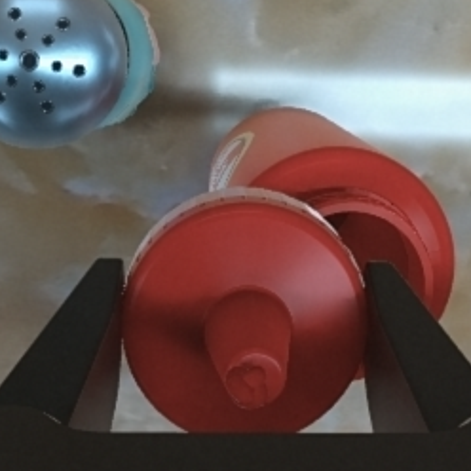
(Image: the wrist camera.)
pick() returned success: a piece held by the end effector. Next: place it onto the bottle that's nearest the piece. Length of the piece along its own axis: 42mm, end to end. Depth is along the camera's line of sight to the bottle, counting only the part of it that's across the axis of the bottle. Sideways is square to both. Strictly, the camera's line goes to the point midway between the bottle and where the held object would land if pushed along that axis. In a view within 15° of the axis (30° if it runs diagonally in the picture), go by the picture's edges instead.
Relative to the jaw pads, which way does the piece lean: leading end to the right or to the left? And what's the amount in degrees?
Left, 2°

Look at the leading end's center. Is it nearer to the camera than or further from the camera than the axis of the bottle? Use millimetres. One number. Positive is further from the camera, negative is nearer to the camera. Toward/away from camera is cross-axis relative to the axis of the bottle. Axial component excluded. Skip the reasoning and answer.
-6.8
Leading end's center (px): x=241, y=300
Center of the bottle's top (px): x=349, y=287
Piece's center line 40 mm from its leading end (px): x=256, y=387
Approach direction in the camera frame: [-0.08, -0.07, 0.99]
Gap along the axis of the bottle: 7.2 mm
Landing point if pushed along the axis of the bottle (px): x=239, y=289
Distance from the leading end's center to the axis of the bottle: 19.3 mm
